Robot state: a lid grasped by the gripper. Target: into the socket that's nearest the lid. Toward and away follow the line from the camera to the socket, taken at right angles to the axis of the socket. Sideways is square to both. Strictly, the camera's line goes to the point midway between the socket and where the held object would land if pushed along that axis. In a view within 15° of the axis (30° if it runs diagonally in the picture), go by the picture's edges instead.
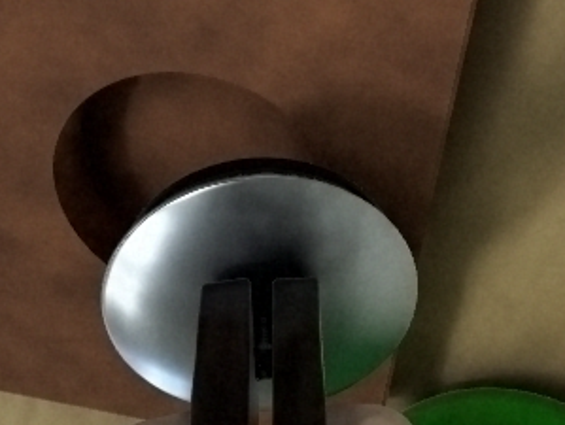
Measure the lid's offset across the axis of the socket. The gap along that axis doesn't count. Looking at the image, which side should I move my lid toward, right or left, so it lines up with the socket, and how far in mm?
Left, 15.1 mm

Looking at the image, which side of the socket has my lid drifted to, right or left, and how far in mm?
Right, 15.1 mm

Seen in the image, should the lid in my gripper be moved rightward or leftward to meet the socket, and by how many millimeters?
Leftward, 15.1 mm

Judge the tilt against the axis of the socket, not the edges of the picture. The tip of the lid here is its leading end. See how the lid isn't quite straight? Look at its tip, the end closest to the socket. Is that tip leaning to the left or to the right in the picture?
Left

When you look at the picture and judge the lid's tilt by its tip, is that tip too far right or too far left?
The tip is too far left.
